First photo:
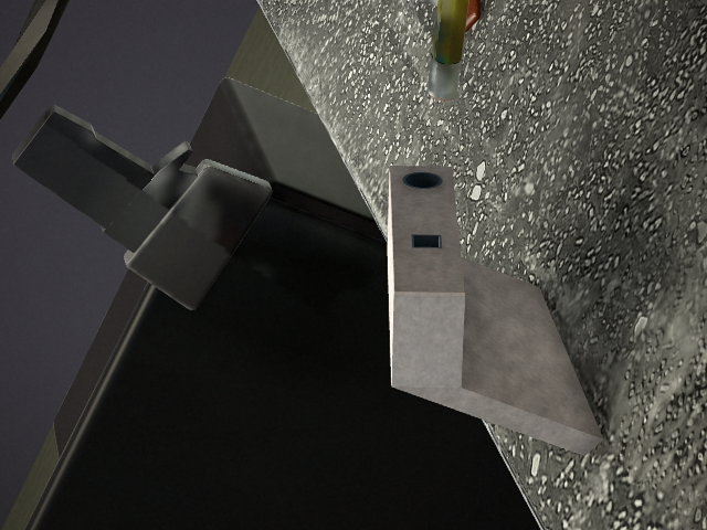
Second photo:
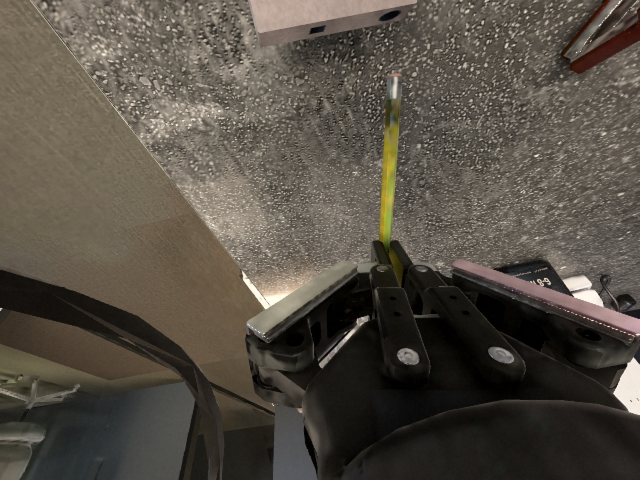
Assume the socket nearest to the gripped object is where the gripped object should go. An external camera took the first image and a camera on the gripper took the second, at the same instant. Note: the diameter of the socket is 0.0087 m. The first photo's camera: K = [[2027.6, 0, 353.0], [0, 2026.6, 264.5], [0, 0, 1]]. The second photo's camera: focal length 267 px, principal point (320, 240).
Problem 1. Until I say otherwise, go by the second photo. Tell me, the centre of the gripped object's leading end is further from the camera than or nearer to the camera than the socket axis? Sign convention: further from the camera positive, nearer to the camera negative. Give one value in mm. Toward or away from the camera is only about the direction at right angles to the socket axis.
4.4
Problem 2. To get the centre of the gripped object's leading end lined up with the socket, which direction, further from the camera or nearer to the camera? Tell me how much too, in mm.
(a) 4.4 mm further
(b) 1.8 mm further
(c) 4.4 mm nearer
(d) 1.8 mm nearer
c
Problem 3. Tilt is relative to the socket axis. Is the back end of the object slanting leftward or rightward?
It slants leftward.
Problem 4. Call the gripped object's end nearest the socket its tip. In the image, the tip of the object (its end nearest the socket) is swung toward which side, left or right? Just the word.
right
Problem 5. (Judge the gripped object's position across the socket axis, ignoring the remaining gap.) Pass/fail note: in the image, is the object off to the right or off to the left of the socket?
Off to the left
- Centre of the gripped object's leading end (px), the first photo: (441, 96)
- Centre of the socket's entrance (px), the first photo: (422, 180)
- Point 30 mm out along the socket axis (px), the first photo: (426, 71)
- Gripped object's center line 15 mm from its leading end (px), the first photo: (448, 44)
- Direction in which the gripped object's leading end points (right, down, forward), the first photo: [-0.08, 0.79, 0.60]
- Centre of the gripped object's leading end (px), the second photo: (394, 74)
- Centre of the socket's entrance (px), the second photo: (389, 15)
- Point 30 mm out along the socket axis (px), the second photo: (397, 88)
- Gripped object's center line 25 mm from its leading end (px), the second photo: (391, 128)
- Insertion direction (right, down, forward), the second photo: [-0.21, -0.92, -0.34]
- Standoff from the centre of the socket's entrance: 22.7 mm
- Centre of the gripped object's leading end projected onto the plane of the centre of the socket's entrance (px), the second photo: (388, 19)
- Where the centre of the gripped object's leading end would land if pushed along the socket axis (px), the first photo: (438, 178)
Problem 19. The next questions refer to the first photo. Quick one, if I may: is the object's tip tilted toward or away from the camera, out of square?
Away
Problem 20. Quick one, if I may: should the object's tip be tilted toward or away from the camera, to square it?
Toward
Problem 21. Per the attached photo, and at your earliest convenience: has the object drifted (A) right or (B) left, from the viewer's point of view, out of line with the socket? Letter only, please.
A
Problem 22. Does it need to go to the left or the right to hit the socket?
left
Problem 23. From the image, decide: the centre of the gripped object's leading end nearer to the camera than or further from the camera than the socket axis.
Further
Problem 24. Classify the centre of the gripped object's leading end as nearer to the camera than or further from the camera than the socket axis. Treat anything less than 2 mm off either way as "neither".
neither
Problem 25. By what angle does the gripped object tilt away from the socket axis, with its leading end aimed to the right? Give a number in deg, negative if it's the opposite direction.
-4
